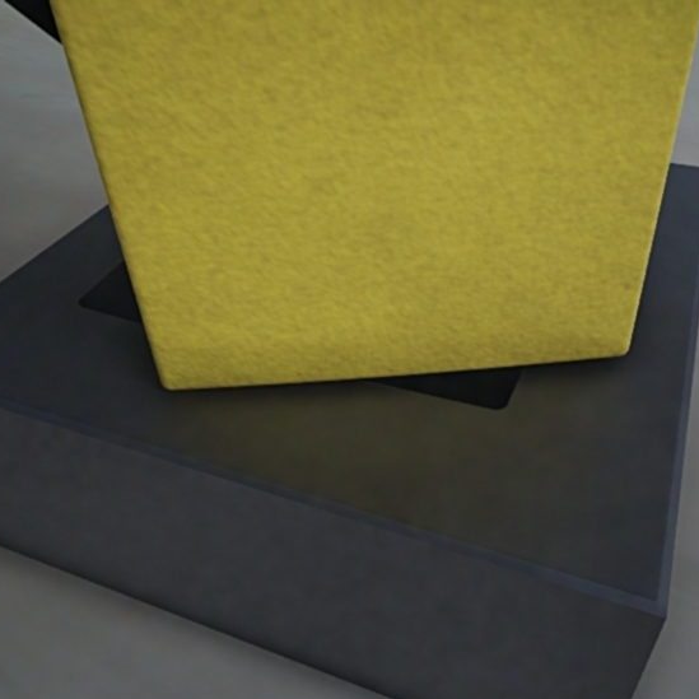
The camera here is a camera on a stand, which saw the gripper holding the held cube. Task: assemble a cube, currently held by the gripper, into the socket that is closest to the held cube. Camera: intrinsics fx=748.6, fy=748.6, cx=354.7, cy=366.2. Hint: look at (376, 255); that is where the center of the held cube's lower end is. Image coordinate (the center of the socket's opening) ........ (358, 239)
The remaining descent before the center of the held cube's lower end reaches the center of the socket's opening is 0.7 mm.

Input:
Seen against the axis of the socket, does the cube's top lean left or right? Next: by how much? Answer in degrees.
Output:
left, 1°
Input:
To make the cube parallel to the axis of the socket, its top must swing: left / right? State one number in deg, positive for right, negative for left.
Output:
+1
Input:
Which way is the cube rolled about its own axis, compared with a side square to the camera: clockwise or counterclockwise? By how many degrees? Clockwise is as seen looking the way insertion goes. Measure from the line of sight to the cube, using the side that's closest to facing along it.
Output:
counterclockwise, 4°
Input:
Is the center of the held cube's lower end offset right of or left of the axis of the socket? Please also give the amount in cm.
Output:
right, 0.29 cm
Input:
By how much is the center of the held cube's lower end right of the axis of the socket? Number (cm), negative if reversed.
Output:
+0.29
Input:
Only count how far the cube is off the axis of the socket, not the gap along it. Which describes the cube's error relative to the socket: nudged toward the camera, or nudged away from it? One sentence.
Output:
It's nudged toward the camera.
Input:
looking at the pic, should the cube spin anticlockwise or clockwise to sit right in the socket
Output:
clockwise
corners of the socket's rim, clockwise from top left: (67, 306), (271, 137), (595, 185), (509, 417)
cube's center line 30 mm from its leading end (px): (371, 62)
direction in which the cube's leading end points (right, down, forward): [0.04, 0.77, 0.64]
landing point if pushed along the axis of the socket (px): (376, 258)
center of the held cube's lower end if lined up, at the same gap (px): (358, 236)
